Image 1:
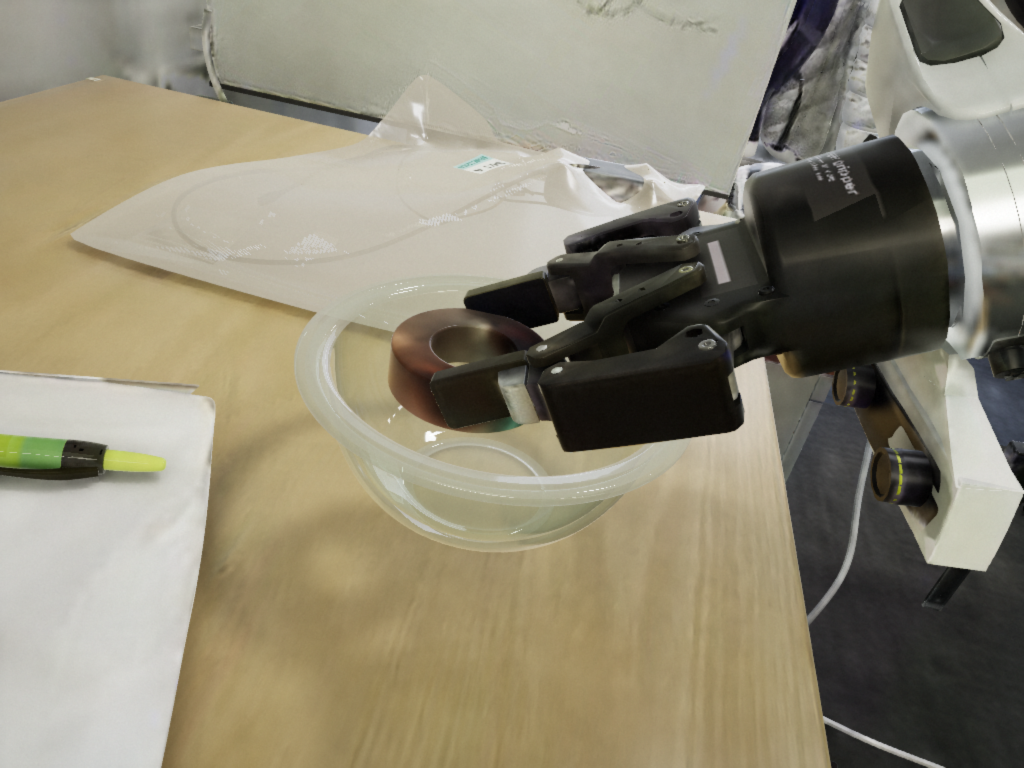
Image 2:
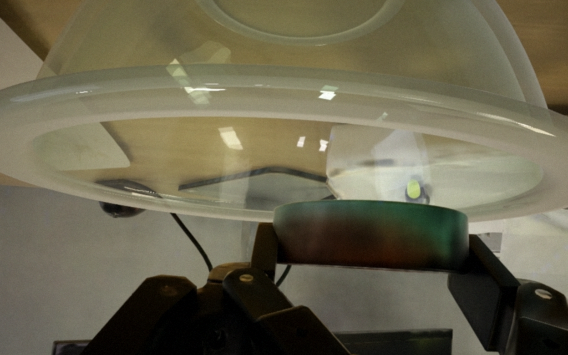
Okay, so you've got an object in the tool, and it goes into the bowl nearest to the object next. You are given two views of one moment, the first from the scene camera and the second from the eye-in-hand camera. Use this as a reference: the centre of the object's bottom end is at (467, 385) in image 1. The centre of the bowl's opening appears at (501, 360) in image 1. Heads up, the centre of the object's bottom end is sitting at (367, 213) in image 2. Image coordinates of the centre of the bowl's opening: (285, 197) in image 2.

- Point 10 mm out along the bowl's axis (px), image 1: (504, 341)
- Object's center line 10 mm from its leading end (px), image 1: (470, 365)
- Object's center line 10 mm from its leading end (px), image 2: (366, 242)
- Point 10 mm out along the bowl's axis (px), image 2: (283, 228)
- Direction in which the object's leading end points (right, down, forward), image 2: [0.06, -0.98, 0.20]
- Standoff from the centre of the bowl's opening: 2.3 mm
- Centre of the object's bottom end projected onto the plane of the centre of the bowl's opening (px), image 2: (367, 207)
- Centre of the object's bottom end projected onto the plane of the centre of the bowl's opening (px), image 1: (466, 390)
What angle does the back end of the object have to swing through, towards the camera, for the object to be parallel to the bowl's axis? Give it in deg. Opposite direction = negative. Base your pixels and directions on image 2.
0
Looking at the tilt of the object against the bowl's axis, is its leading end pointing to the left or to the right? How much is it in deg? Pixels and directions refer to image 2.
0°
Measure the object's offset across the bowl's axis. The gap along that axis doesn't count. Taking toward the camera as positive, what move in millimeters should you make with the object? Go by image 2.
13.4 mm
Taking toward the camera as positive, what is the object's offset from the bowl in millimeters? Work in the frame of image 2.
-13.4 mm
